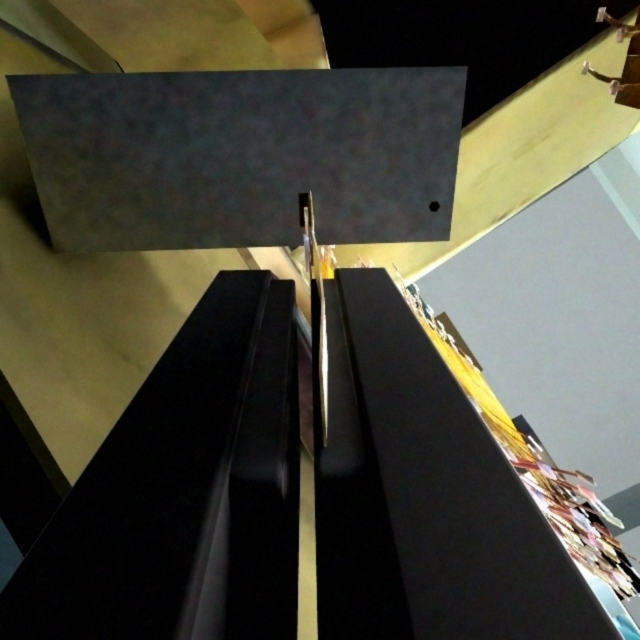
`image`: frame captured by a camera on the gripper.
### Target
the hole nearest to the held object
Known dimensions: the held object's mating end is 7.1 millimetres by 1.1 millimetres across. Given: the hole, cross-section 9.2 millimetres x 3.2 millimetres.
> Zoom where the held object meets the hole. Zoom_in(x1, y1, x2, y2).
zoom_in(250, 170, 360, 280)
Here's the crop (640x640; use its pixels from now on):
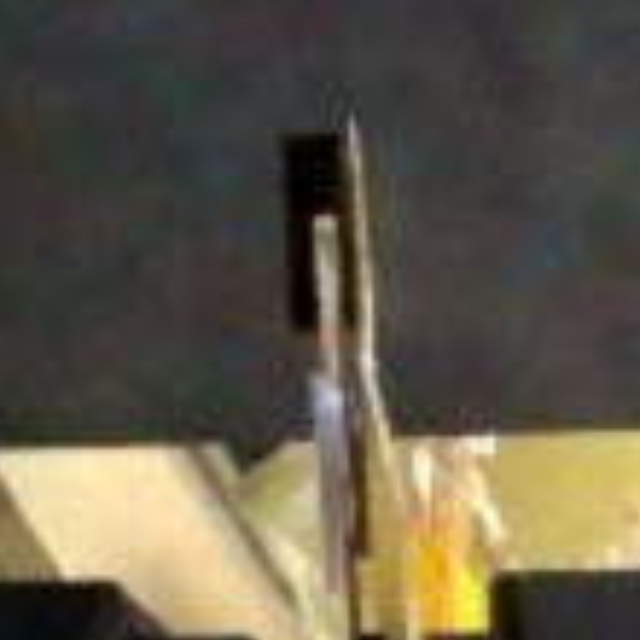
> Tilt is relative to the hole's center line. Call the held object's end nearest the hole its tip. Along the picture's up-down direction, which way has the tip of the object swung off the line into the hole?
Downward
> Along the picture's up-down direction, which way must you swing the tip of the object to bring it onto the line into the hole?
Upward
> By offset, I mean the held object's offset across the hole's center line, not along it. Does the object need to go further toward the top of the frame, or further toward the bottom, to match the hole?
Further toward the top
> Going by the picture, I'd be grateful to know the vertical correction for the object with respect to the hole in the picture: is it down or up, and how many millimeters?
Up, 2 mm
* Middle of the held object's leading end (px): (328, 287)
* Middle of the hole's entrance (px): (321, 235)
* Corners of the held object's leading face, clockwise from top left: (313, 215), (334, 214), (343, 357), (322, 358)
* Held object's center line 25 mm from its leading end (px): (337, 393)
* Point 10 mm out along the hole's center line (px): (325, 285)
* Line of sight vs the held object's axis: 10°
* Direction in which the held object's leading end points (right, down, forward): [-0.04, -0.37, 0.93]
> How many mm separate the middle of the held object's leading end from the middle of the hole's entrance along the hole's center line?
Hard to tell when looking along the axis: about 0 to 10 mm. A look from the side would help.
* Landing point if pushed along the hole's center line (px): (327, 274)
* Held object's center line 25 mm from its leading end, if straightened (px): (342, 438)
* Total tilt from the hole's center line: 4°
